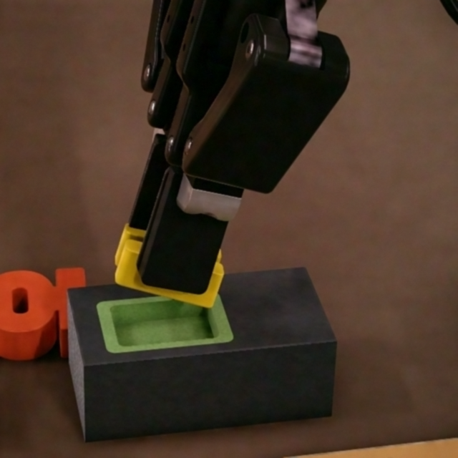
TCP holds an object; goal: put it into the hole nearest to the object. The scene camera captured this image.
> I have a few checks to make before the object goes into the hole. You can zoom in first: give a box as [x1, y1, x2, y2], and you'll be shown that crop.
[70, 210, 260, 400]
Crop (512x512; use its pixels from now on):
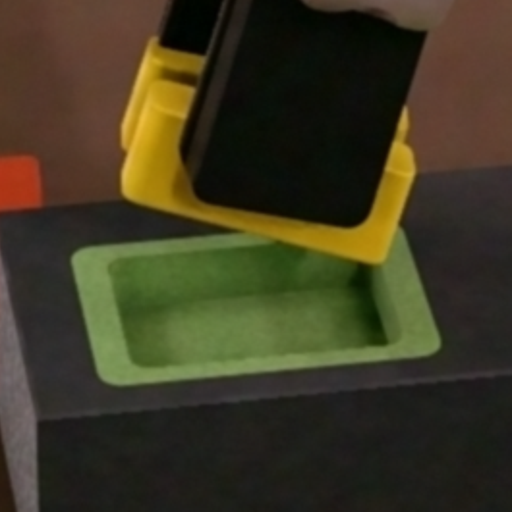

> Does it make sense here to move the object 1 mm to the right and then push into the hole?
Not yet. Tilt the object's top 16 degrees to the left and 10 degrees nearer to the camera, pivoting on its leading end. Roll it 9 degrees anticlockwise, as seen from its top. Then make that move, and guide it straight in.

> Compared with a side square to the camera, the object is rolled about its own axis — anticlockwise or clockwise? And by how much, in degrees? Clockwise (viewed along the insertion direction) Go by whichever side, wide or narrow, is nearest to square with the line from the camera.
Anticlockwise, 9 degrees

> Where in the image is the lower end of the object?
[250, 195]

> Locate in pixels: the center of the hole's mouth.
[254, 300]

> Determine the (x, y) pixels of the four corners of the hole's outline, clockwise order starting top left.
[104, 259], [370, 234], [407, 343], [132, 369]

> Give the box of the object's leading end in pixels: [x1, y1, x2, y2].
[119, 123, 385, 269]

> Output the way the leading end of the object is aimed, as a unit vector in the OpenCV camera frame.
[-0.30, 0.88, 0.36]

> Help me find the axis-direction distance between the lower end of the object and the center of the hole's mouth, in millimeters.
15 mm

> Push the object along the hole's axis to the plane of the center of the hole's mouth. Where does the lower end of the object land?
[249, 300]
